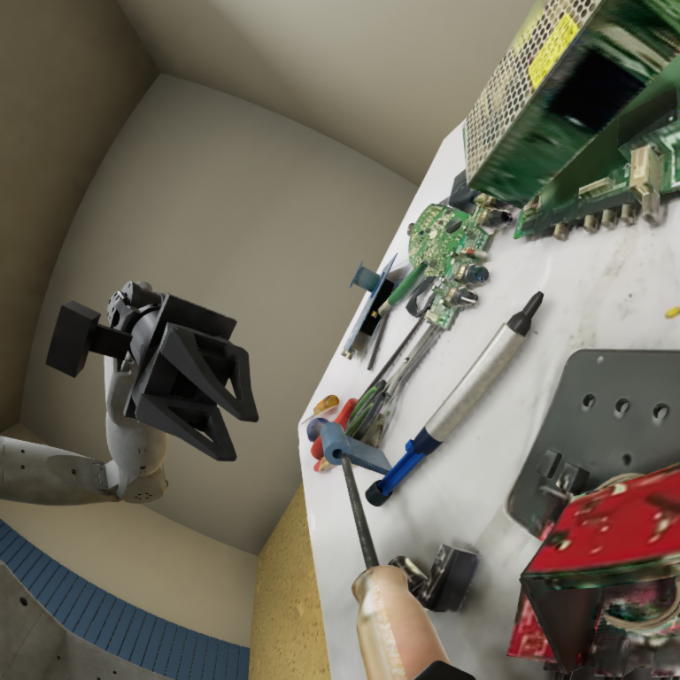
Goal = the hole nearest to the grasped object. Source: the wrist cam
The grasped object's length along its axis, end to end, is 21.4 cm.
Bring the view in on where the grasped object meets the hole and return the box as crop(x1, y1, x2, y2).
crop(270, 390, 370, 490)
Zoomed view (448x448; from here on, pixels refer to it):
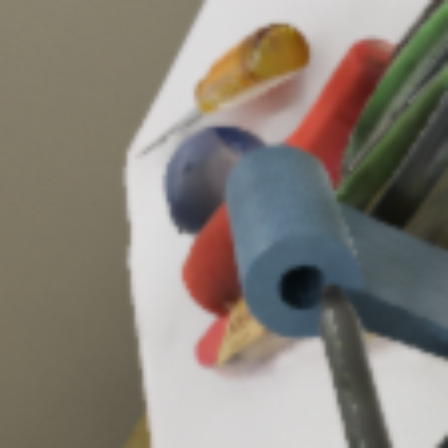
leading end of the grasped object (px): [330, 291]
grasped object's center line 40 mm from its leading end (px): [366, 415]
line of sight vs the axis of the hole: 27.7°
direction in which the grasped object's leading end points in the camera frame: [-0.11, -0.12, 0.99]
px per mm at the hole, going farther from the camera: 5.4
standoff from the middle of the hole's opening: 0.4 mm
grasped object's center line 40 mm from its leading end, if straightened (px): [370, 418]
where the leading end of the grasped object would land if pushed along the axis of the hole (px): [330, 290]

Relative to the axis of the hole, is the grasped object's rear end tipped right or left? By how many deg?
left, 0.5°

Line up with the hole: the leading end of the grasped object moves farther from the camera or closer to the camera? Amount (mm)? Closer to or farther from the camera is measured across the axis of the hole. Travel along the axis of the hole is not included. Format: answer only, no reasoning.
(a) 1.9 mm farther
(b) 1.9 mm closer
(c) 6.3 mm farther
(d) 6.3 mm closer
b

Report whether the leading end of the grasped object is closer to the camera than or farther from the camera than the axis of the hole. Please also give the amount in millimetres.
farther, 1.9 mm
